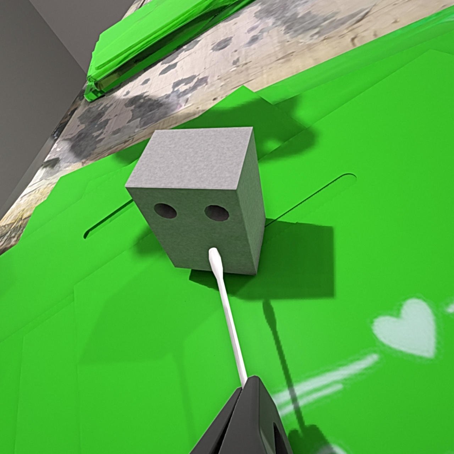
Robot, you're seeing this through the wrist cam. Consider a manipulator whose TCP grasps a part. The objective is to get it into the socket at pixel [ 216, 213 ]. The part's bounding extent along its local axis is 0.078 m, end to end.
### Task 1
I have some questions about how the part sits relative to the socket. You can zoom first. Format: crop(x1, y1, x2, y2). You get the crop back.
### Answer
crop(130, 190, 260, 320)
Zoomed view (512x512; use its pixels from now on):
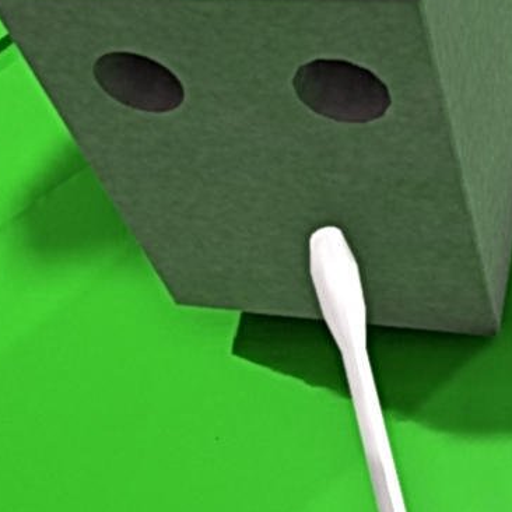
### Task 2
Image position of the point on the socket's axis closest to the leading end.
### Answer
(327, 140)
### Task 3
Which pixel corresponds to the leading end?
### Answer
(324, 228)
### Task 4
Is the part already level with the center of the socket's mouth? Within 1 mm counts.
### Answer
No
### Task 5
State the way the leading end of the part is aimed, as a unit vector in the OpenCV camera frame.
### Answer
[-0.22, -0.75, 0.62]
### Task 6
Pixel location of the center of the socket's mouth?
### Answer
(341, 91)
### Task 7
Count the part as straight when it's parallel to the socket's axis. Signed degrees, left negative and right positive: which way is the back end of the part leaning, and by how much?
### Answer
+23°
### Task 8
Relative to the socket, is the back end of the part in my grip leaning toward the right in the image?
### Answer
Yes
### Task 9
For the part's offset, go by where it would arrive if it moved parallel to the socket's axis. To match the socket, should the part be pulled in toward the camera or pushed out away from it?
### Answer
Pulled in
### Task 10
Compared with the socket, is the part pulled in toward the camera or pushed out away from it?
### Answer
Pushed out
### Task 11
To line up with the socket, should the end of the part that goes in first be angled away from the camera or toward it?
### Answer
toward
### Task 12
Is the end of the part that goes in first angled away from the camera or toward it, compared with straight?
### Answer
away
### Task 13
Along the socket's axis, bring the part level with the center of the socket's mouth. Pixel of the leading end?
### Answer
(337, 182)
